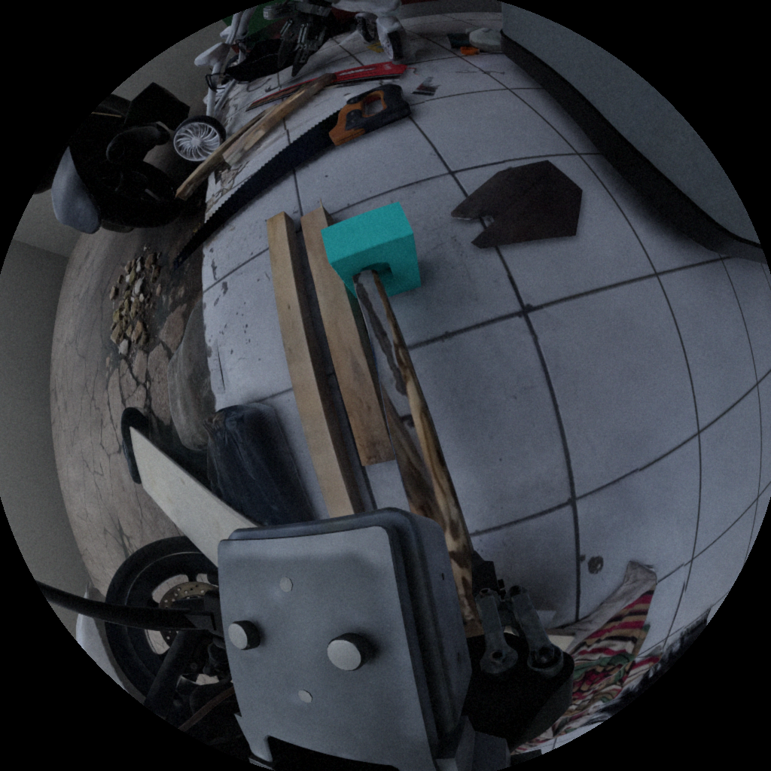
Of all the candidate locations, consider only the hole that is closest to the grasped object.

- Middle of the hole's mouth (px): (377, 274)
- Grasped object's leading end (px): (368, 282)
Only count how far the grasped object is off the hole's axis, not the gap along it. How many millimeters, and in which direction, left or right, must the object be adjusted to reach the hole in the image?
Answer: 9 mm, right
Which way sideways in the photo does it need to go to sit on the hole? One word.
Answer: right
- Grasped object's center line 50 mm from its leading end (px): (384, 331)
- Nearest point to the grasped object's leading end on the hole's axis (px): (379, 278)
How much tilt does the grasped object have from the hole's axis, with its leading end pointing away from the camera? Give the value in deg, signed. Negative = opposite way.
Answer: +11.2
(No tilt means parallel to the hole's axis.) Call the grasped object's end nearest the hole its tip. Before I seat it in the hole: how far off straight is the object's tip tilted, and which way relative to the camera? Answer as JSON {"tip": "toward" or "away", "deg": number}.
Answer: {"tip": "away", "deg": 11.2}
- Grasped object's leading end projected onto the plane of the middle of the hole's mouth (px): (366, 277)
